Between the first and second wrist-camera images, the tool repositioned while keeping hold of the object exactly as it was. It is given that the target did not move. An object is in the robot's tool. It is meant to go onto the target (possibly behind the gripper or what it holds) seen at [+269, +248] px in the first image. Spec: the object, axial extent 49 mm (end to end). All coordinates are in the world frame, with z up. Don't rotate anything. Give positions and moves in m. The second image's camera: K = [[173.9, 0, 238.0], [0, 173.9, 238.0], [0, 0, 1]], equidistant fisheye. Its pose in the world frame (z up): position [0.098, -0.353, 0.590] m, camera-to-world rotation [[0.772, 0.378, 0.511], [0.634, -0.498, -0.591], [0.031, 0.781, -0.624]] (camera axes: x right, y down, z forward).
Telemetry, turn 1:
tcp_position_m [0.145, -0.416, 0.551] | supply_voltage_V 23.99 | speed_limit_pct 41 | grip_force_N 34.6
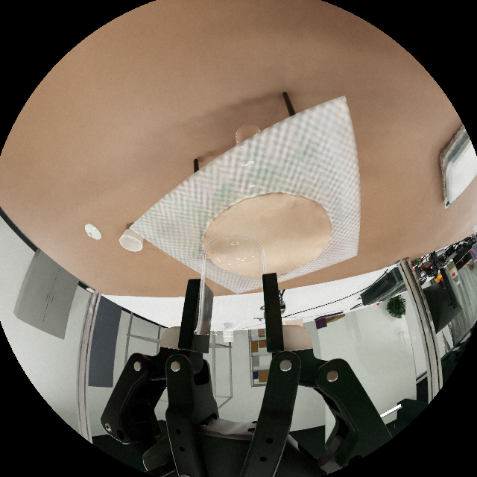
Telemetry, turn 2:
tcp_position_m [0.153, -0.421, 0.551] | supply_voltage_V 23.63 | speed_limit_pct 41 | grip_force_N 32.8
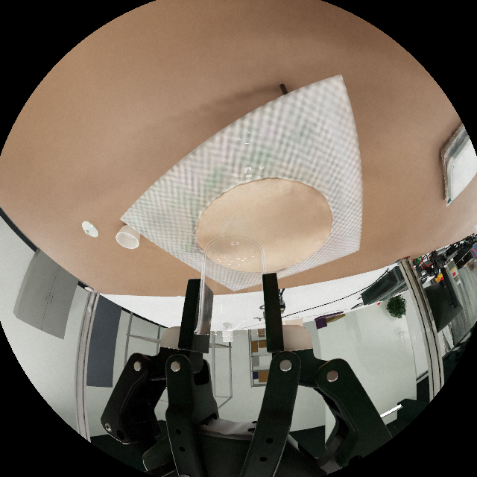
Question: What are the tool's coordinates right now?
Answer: [0.153, -0.421, 0.551]

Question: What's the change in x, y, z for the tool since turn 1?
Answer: [0.008, -0.005, 0.000]
